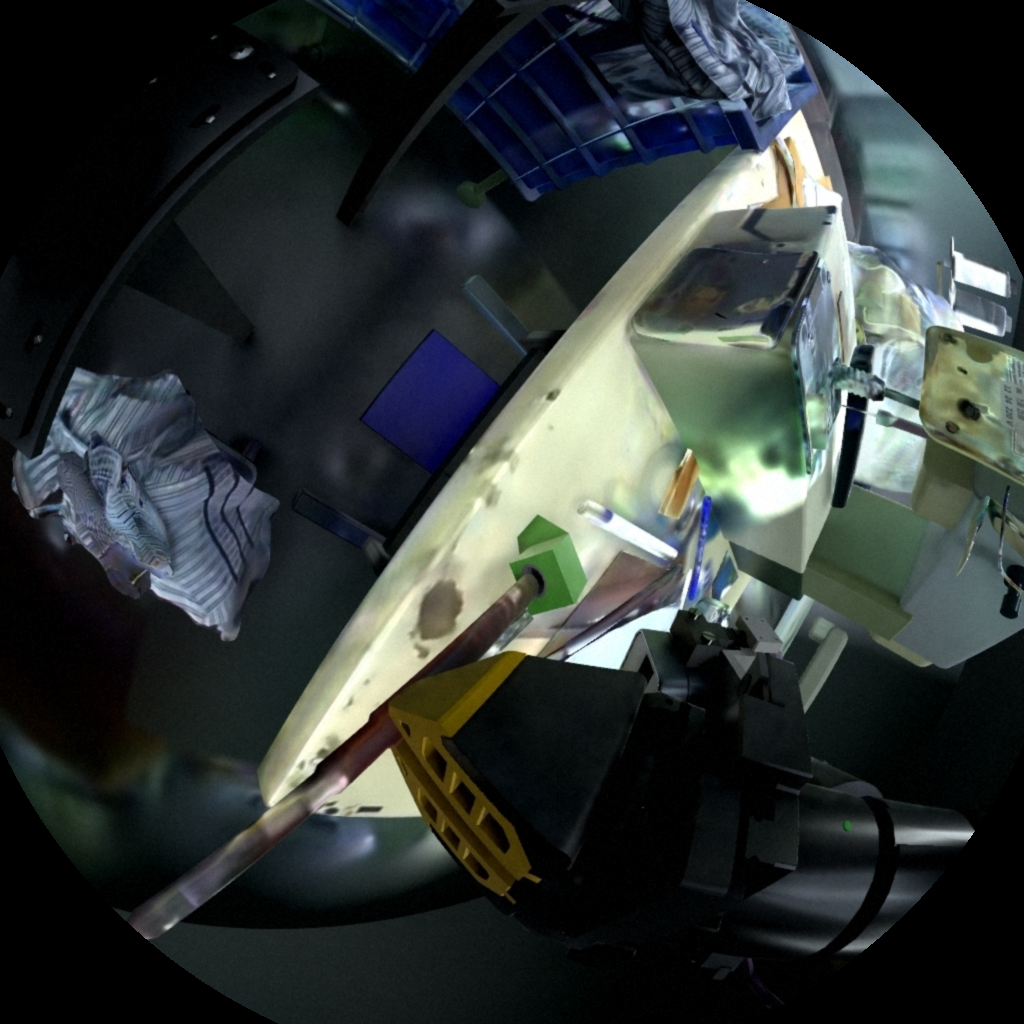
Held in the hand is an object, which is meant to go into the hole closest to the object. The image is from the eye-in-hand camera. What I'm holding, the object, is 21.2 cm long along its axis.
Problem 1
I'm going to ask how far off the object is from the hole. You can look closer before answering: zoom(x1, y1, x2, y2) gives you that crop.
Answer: zoom(470, 550, 570, 650)
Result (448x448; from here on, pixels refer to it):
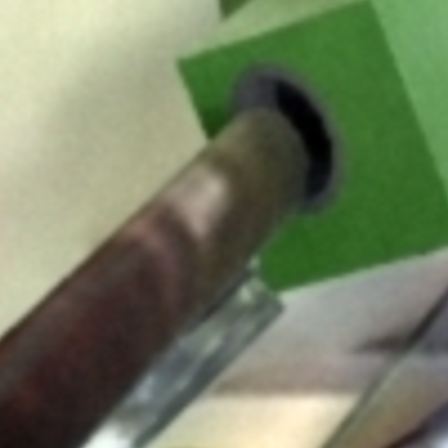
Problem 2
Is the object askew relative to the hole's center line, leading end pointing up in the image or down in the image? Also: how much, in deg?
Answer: up, 4 degrees
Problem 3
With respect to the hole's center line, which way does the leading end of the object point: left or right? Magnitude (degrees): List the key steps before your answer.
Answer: Leading end at [281, 146]
50 mm back along its center line: [72, 359]
If it were straight, that would be at [107, 332]
The difference has a component of 37.9 px left
At about 10.31 px/mm, that's 37.9 / 10.31 = 3.7 mm
Its rear end leans asin(3.7 / 50) = 4° that way, so its leading end points right
Final answer: right, 4 degrees
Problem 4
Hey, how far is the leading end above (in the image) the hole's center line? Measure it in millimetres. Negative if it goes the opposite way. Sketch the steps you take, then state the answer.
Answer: Leading end at [281, 146], hole at [286, 139]
Gap along the axis ≈ 2.2 mm
Pushed straight in, it lands at [287, 139]
Its miss has a component of 0.2 px down in the image
Scale that way ≈ 8.03 px/mm
Offset = 0.2 / 8.03 = 0.0 mm
Final answer: 0.0
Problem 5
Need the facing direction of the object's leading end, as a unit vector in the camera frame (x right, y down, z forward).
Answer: [0.43, -0.24, 0.87]
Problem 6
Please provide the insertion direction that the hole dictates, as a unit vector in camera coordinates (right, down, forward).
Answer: [0.36, -0.17, 0.92]
